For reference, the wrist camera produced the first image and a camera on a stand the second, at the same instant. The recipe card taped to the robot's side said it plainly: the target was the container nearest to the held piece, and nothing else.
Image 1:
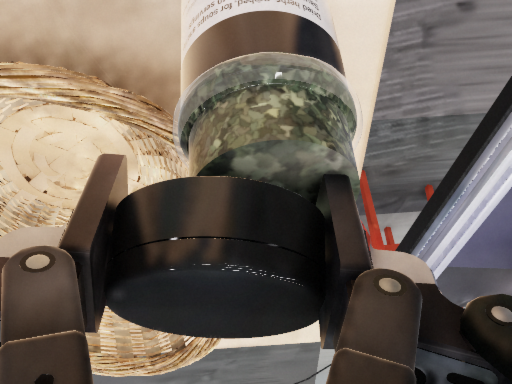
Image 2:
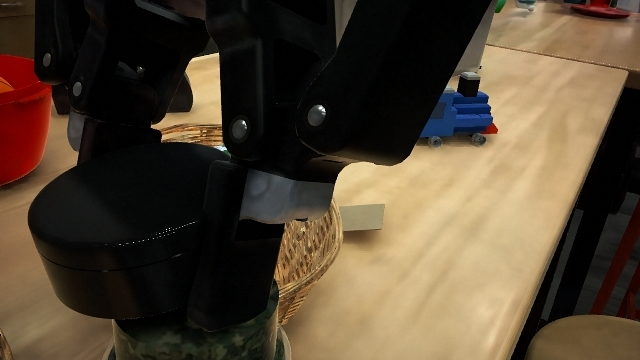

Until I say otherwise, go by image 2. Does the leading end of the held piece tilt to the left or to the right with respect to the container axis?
Right

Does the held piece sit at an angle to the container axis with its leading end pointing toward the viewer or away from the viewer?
Away

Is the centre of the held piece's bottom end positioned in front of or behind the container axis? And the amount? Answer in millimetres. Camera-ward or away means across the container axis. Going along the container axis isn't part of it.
9 mm behind

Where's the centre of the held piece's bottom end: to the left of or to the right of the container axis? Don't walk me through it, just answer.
Left

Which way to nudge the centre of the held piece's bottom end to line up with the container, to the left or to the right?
Right
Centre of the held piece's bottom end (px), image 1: [220, 228]
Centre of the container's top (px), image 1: [274, 196]
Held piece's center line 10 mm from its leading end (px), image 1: [218, 268]
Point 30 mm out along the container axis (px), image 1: [286, 310]
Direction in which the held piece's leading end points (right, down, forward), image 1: [0.02, -0.88, 0.48]
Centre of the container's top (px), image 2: [197, 292]
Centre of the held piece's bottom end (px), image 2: [155, 250]
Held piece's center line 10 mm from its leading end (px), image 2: [147, 218]
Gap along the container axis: 8 mm
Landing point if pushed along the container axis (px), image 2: [157, 275]
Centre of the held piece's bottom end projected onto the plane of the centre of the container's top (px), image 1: [219, 202]
